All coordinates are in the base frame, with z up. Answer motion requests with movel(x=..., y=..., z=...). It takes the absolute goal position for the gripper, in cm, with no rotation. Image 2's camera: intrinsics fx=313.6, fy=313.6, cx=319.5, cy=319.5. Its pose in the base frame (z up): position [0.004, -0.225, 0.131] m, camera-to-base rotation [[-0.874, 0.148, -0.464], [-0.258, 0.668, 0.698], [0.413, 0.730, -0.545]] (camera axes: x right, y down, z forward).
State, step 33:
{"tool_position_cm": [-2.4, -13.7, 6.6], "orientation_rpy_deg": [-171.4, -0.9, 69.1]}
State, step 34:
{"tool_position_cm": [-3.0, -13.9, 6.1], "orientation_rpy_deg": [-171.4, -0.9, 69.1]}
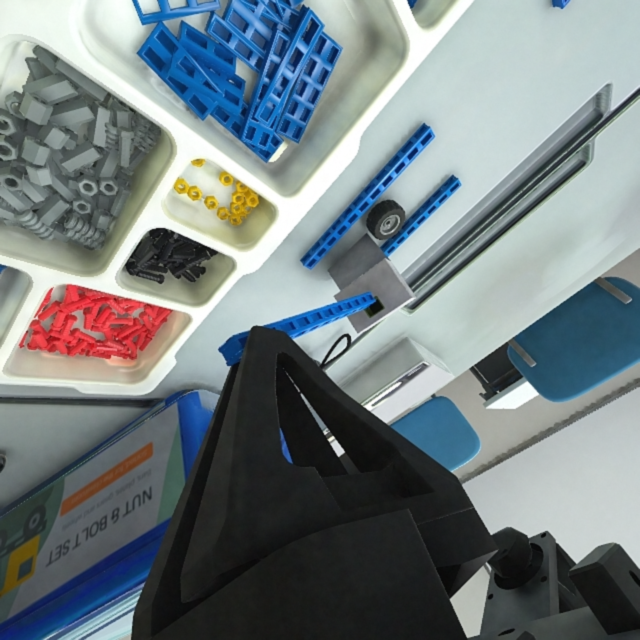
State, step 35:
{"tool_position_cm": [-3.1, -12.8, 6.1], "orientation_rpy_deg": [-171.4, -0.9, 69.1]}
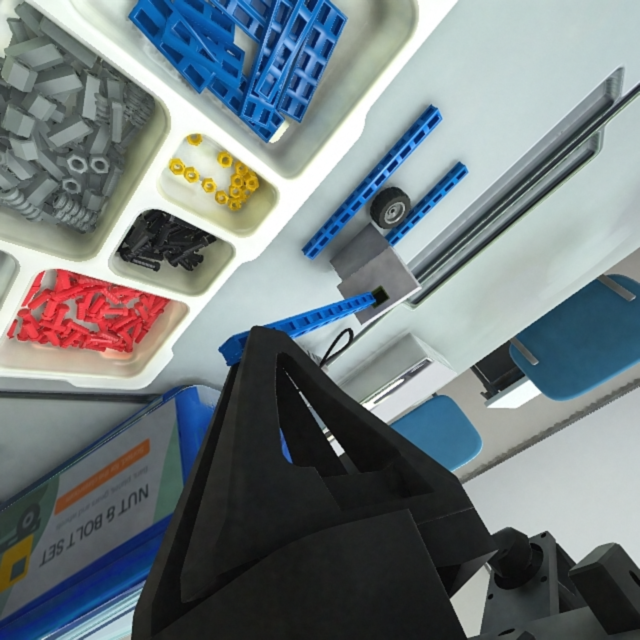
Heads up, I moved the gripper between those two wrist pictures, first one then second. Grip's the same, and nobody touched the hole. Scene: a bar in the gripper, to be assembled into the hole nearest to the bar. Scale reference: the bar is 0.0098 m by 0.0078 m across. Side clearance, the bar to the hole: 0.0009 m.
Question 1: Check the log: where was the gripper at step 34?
[-3.0, -13.9, 6.1]
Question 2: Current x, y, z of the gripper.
[-3.1, -12.8, 6.1]
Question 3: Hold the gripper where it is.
movel(x=-3.1, y=-12.8, z=6.1)
